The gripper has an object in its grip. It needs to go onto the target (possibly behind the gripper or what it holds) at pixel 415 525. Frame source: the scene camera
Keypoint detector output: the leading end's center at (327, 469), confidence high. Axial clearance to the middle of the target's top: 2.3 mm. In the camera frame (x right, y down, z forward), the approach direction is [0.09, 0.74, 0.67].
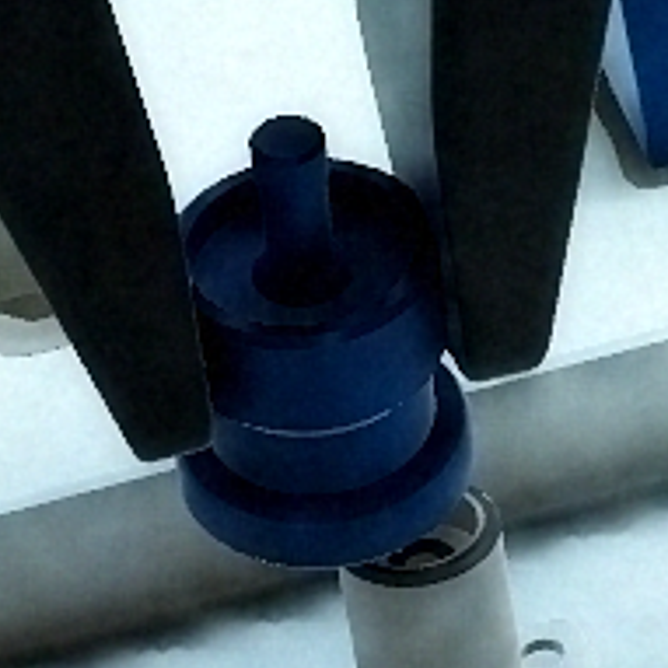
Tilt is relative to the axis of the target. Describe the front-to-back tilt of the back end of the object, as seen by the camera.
Leaning toward the camera
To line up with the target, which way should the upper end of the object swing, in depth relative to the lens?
Away from the lens
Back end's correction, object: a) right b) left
b
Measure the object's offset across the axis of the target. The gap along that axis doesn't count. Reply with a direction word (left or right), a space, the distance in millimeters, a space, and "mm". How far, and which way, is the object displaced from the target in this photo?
left 3.8 mm
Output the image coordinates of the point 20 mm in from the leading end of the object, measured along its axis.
(291, 172)
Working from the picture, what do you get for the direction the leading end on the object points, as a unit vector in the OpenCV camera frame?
[0.03, 0.66, 0.75]
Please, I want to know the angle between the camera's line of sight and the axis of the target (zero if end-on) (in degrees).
52°
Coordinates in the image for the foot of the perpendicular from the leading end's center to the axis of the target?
(409, 489)
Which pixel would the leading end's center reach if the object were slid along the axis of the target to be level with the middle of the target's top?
(333, 505)
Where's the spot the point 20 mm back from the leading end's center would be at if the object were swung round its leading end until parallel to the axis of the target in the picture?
(268, 143)
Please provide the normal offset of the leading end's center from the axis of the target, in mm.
4.7 mm
